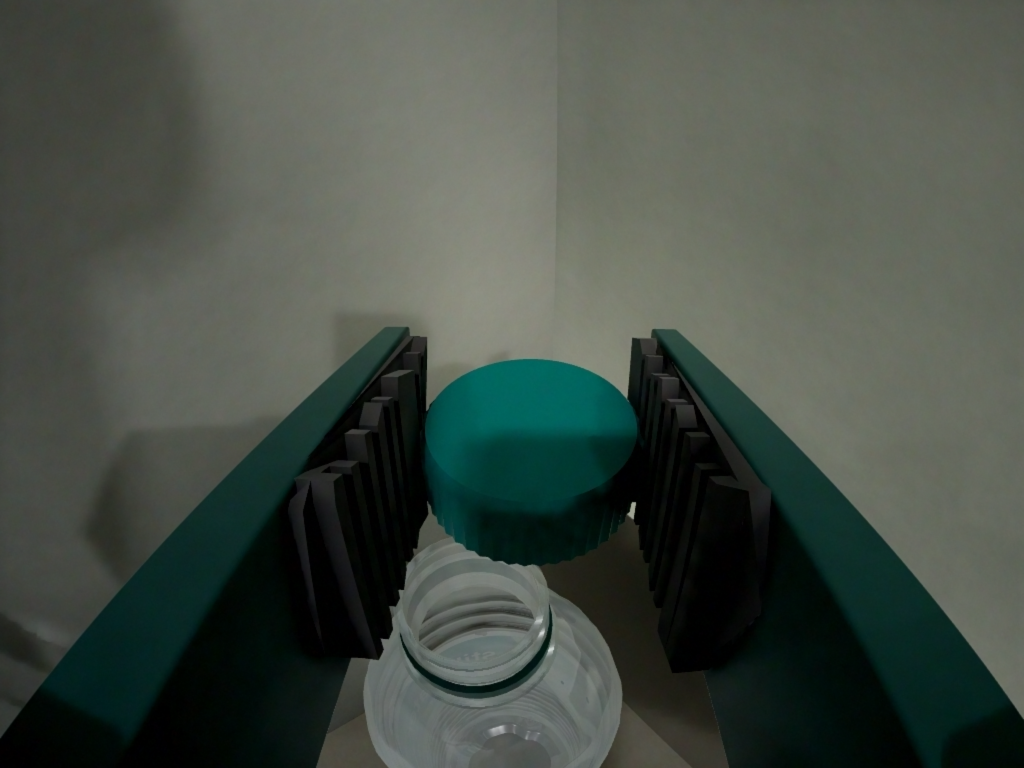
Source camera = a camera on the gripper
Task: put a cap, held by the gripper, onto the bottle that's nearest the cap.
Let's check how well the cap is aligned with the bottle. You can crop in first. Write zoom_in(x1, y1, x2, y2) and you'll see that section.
zoom_in(270, 268, 770, 768)
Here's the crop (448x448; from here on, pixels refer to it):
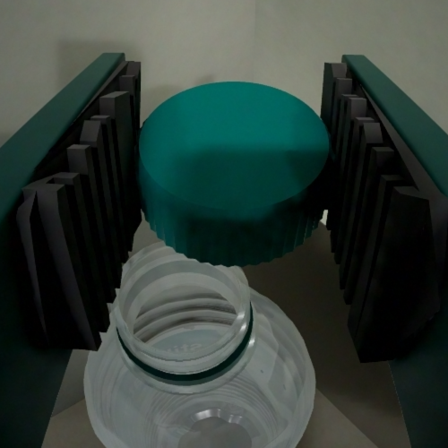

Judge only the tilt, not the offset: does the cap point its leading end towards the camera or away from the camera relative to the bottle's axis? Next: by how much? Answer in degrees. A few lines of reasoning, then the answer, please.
If it were straight, the cap would be seen about 39° from end-on
It's seen about 42° from end-on
Its top leans 42 - 39 = 3° away from the camera, so its leading end points towards the camera
Final answer: towards, 3°

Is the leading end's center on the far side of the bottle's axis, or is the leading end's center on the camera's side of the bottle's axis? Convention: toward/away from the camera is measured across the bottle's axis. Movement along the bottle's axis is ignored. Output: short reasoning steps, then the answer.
Leading end at [233, 188], bottle at [179, 294]
Gap along the axis ≈ 21.9 mm
Pushed straight on, it lands at [233, 254]
Its miss has a component of 35.3 px away from the camera
Scale that way ≈ 4.27 px/mm
Offset = 35.3 / 4.27 = 8.3 mm
Final answer: far side

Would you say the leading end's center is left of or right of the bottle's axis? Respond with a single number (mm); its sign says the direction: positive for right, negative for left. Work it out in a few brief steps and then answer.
Leading end at [233, 188], bottle at [179, 294]
Gap along the axis ≈ 21.9 mm
Pushed straight on, it lands at [233, 254]
Its miss has a component of 57.6 px right
Scale that way ≈ 4.97 px/mm
Offset = 57.6 / 4.97 = 11.6 mm
Final answer: 11.6

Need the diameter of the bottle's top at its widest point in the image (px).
141 px

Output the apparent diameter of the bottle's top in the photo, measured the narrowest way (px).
123 px

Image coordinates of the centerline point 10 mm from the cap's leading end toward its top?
[233, 145]

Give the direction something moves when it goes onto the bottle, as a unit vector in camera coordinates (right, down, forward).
[0.02, 0.76, 0.65]

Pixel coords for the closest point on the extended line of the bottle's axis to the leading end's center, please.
[166, 233]

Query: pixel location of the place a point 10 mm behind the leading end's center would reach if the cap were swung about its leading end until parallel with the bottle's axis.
[233, 147]
